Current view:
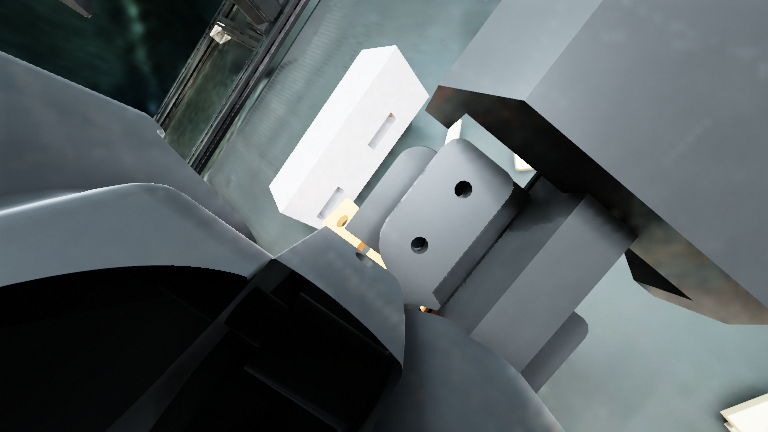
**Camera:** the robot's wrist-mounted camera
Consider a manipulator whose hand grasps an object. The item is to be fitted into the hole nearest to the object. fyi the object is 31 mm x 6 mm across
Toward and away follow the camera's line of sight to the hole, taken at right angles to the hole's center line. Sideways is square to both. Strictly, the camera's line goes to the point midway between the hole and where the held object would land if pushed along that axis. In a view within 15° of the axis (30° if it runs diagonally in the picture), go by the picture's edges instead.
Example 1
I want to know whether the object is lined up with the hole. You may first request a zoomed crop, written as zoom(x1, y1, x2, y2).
zoom(310, 140, 420, 250)
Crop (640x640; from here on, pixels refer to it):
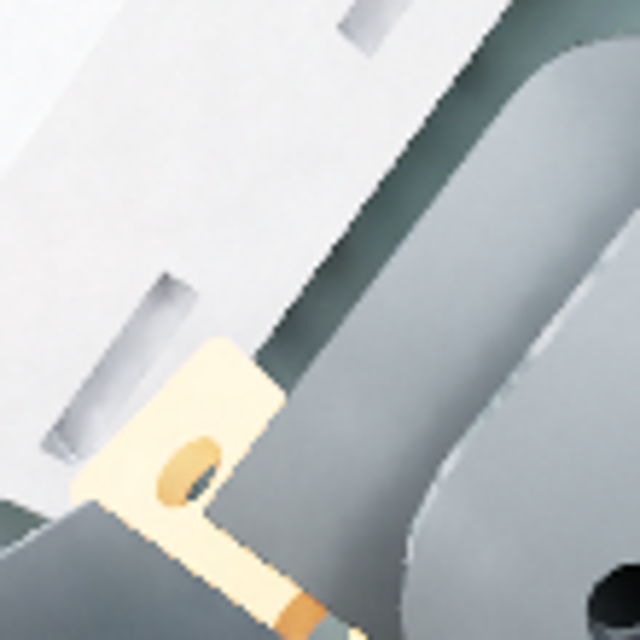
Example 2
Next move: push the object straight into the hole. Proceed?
Not yet. Turn the object 10.4° counterclockwise, as seen from its back end. Then push it straight in.
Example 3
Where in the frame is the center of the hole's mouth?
x=120, y=370
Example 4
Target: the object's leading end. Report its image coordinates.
x=156, y=417
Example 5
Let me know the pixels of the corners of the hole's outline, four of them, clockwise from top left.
x=163, y=268, x=203, y=294, x=78, y=468, x=35, y=448
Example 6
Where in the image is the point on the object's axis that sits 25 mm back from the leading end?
x=225, y=504
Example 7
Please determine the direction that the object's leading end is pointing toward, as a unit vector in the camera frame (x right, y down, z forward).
[-0.50, -0.46, 0.73]
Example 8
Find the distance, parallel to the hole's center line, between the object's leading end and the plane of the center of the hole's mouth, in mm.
15.0 mm
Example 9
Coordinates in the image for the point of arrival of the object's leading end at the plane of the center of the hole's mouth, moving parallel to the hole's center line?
x=119, y=373
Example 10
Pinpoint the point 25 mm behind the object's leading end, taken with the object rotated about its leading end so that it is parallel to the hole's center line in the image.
x=227, y=504
